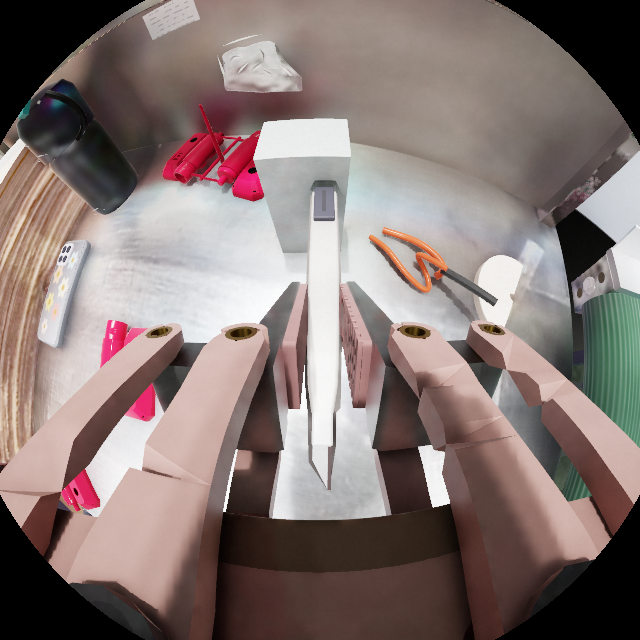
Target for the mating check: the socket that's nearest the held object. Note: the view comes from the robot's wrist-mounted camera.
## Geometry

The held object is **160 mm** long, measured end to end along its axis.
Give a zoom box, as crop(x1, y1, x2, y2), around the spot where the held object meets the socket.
crop(260, 160, 380, 280)
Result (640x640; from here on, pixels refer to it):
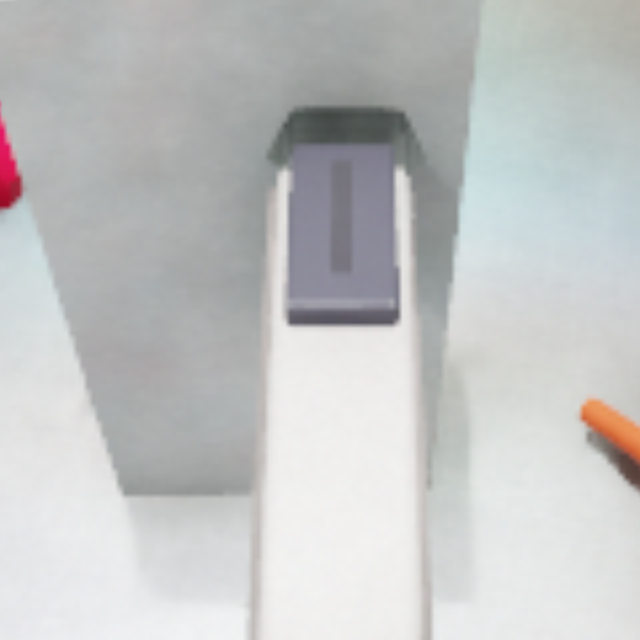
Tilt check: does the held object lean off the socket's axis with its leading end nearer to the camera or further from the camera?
Further
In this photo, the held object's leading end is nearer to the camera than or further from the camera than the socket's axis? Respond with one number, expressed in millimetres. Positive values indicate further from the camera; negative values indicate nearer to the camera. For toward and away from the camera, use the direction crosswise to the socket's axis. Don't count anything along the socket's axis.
0.3
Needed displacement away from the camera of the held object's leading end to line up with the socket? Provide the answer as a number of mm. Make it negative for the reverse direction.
-0.3
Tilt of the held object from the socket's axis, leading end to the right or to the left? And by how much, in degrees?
0°
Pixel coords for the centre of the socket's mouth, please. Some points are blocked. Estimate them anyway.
[345, 140]
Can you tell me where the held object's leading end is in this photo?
[340, 170]
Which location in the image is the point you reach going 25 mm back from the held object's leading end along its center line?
[339, 316]
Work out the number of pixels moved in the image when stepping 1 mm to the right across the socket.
8.4
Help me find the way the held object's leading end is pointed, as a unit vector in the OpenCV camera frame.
[0.01, -0.93, 0.37]
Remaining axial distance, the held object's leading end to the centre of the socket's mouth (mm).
4.8 mm
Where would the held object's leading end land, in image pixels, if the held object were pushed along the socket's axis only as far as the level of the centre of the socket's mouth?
[340, 142]
